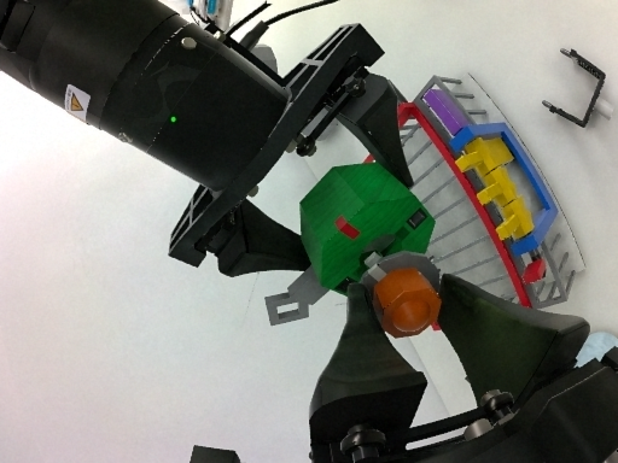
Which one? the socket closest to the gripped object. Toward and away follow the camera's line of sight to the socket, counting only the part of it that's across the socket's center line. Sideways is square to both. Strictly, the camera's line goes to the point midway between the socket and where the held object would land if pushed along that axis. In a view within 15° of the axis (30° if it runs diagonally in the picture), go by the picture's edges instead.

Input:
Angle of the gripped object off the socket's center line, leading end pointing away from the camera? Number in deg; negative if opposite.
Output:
20
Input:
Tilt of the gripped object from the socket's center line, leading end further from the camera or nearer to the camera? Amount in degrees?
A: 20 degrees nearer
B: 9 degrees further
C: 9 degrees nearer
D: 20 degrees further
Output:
D
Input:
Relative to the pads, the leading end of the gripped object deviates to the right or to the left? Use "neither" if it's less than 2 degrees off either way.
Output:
neither
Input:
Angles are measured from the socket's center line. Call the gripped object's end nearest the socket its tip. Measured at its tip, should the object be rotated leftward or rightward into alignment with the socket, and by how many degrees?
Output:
Leftward, 4°
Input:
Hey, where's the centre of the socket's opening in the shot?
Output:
[381, 253]
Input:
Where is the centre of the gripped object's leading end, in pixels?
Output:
[391, 274]
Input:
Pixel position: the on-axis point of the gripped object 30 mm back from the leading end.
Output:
[410, 312]
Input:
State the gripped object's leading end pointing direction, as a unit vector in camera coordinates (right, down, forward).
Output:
[-0.03, -0.40, 0.92]
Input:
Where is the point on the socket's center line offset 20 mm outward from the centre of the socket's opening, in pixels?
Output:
[400, 279]
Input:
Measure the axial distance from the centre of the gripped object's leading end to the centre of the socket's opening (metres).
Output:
0.0124 m
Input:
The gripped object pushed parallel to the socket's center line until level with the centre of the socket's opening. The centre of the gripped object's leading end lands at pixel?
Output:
[380, 258]
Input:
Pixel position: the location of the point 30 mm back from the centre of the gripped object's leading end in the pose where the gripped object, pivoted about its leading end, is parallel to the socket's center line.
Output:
[421, 320]
